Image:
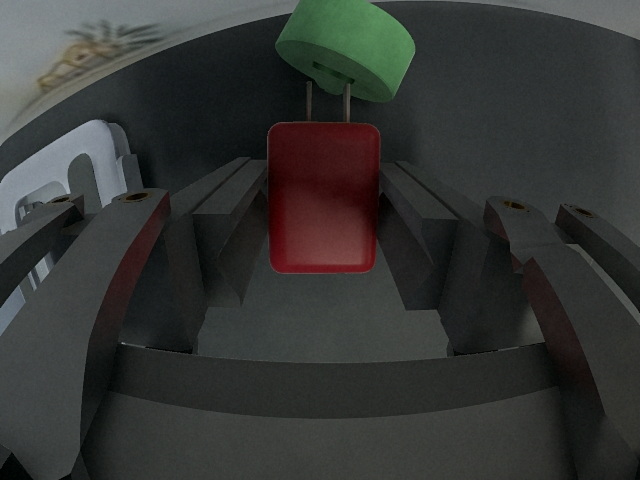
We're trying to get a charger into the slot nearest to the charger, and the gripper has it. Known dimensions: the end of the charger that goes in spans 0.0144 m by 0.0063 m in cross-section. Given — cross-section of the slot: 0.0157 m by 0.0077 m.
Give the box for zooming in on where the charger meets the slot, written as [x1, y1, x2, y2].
[200, 10, 440, 250]
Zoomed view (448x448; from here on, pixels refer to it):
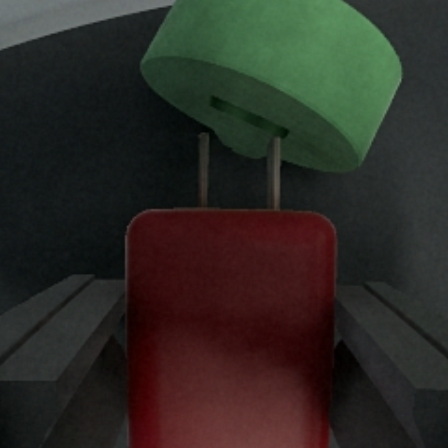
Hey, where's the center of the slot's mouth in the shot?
(248, 117)
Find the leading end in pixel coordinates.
(238, 136)
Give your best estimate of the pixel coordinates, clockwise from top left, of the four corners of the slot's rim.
(209, 94), (290, 130), (284, 140), (209, 106)
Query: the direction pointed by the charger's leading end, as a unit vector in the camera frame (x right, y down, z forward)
[0.01, -0.97, -0.26]
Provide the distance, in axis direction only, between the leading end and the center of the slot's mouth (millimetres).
4.8 mm
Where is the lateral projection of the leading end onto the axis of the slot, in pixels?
(237, 139)
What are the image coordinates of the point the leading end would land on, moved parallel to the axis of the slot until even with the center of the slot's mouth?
(250, 114)
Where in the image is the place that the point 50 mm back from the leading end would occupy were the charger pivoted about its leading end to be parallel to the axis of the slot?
(123, 384)
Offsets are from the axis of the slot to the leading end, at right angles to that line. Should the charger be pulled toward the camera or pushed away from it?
pushed
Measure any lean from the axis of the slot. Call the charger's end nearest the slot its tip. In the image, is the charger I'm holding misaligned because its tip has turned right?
No
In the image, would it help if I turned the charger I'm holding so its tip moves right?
Yes
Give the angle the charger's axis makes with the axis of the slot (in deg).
25 degrees
